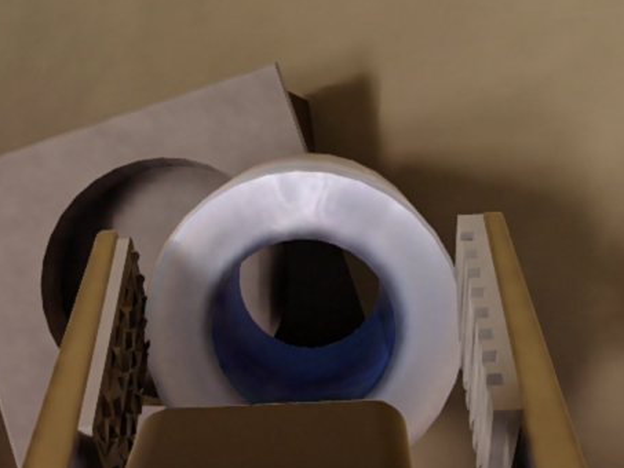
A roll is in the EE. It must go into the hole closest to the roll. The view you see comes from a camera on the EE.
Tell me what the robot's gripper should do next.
Tilt the roll's tail end 10 degrees toward the top of the picture, pivoting on its leading end. Shift the roll 34 mm to the left. Then push it straight in.
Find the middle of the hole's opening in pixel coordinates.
(163, 280)
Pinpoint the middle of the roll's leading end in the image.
(309, 278)
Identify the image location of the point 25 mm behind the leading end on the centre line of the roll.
(307, 299)
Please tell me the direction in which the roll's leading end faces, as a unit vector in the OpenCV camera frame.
[0.01, -0.05, 1.00]
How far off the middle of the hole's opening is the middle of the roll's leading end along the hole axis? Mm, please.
Unclear from nearly end-on: about 0 to 9 mm. A look from the side would settle it.
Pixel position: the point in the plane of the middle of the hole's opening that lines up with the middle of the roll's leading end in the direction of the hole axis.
(310, 278)
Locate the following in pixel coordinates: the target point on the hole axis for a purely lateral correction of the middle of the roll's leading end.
(159, 279)
